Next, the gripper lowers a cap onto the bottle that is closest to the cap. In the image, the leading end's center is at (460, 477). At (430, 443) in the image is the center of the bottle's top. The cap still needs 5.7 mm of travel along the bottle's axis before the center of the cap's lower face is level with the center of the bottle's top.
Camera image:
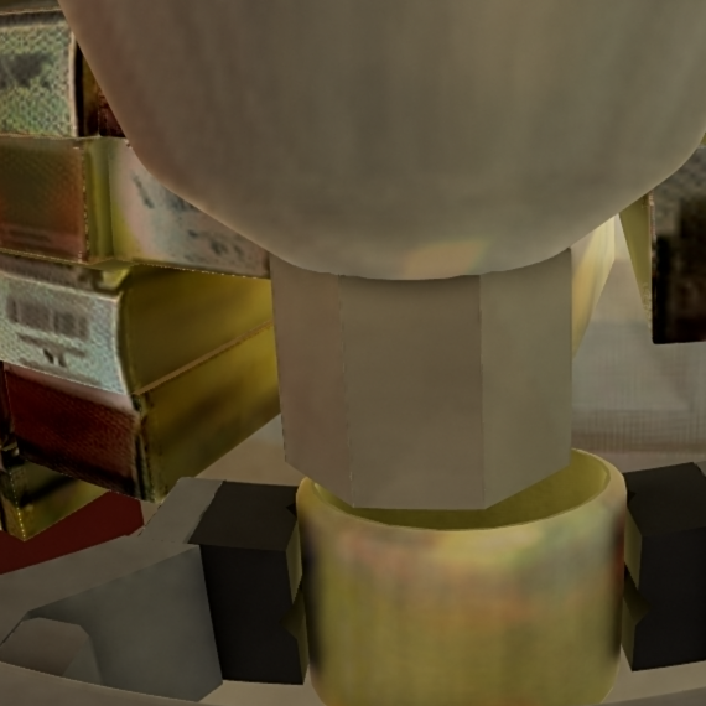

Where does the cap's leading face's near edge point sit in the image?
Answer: (466, 537)
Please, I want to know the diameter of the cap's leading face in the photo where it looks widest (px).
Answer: 331 px
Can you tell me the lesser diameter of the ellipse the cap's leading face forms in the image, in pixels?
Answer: 101 px
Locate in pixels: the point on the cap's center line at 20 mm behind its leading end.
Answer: (464, 637)
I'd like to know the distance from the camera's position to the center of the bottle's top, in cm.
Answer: 8.1 cm
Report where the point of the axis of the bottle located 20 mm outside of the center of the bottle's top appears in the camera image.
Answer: (437, 598)
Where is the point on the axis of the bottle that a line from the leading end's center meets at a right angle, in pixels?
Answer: (432, 491)
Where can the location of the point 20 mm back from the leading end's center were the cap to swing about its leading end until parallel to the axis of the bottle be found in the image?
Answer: (464, 620)
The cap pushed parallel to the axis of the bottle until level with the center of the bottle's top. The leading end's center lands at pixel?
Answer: (459, 430)
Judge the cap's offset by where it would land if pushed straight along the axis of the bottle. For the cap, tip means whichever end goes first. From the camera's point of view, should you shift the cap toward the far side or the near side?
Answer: The near side
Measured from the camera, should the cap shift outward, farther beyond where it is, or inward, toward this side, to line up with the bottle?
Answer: Inward
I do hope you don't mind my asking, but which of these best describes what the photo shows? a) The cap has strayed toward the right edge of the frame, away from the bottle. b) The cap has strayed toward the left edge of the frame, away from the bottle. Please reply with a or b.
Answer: a
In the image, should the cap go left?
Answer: Yes
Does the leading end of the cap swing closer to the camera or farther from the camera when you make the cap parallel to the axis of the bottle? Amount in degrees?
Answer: Closer, 11°
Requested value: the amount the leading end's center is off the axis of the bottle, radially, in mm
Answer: 4.0 mm
